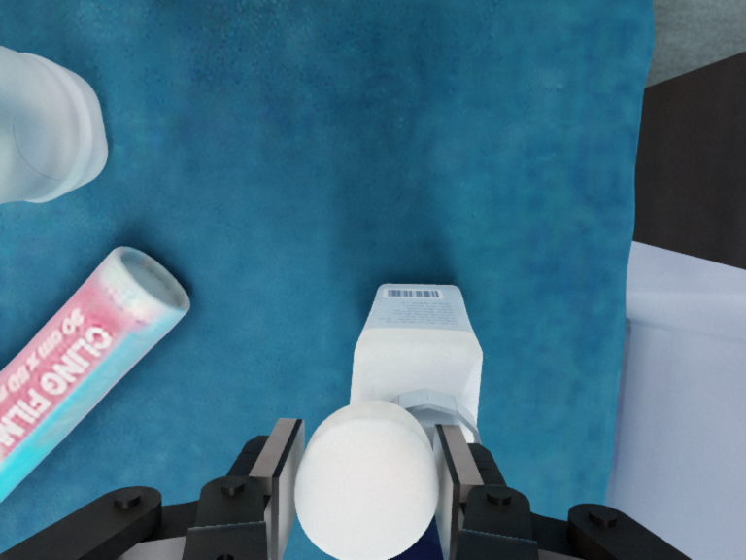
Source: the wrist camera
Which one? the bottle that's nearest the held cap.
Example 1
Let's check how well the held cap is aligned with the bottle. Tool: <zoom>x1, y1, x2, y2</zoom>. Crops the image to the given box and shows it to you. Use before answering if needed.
<zoom>180, 150, 590, 560</zoom>
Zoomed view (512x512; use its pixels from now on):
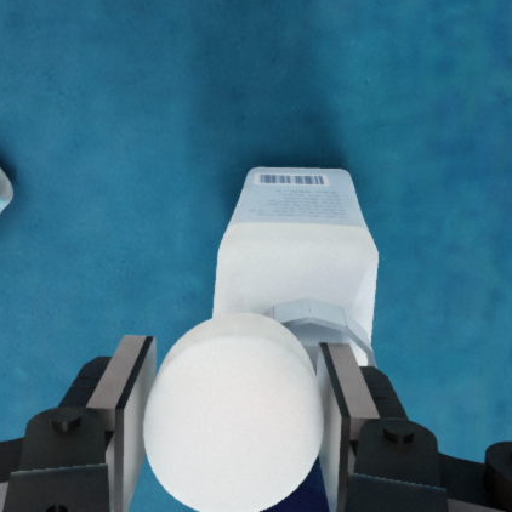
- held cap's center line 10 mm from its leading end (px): (234, 414)
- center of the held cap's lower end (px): (235, 396)

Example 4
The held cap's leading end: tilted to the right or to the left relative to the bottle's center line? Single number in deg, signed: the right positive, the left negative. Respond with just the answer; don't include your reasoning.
-1
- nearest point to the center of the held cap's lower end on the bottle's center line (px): (309, 399)
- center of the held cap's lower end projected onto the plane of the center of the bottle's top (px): (237, 381)

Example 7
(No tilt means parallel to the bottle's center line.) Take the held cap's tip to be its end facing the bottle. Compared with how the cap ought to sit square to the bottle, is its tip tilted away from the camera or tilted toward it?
Away from the camera

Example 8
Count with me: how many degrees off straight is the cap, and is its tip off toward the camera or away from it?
10 degrees, away from the camera.
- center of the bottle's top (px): (307, 385)

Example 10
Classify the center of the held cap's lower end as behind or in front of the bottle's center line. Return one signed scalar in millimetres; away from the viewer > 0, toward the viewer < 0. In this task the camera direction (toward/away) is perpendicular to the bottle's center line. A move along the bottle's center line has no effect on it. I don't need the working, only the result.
-1

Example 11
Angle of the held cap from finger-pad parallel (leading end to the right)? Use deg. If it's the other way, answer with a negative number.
1

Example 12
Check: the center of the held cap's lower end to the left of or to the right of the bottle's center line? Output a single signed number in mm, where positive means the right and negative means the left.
-16

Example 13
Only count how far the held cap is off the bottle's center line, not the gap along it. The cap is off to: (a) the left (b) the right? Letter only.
a
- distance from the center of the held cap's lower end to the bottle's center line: 16 mm
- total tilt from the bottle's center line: 10°
